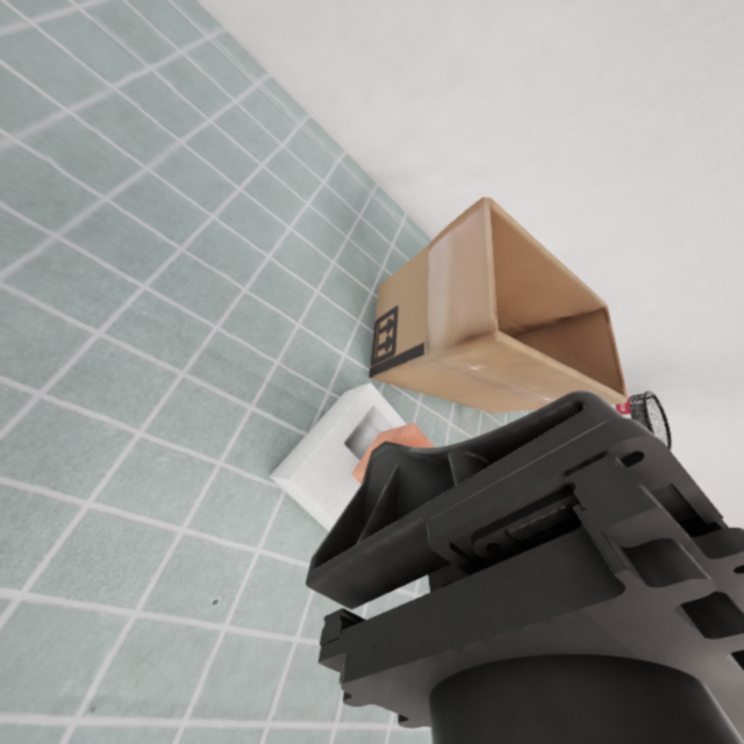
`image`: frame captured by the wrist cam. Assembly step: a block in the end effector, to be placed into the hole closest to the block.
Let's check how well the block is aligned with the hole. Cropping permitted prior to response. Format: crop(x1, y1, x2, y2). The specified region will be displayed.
crop(230, 380, 500, 650)
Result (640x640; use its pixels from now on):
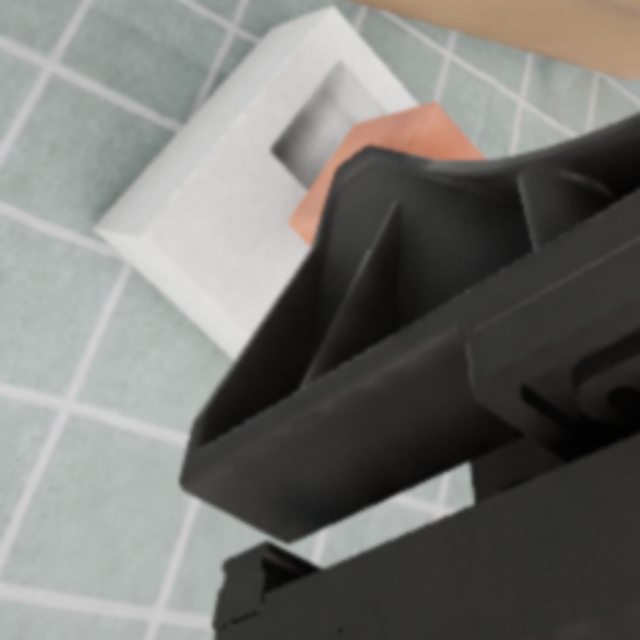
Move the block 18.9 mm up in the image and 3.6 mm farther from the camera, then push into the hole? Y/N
No. Swing the block's tail end 4 deg down in the image, pivoting on its leading end. Then make that move, and guide it straight in.
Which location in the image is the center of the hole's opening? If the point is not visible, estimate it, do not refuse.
[346, 145]
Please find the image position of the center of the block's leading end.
[364, 214]
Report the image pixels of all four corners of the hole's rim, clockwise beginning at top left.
[340, 57], [413, 141], [352, 239], [268, 150]
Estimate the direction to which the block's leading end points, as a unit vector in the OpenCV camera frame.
[-0.57, 0.31, 0.76]
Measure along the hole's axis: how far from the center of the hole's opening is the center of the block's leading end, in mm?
13.5 mm
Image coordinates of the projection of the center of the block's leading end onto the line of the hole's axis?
[373, 143]
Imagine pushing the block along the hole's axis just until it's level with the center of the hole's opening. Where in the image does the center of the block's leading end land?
[336, 213]
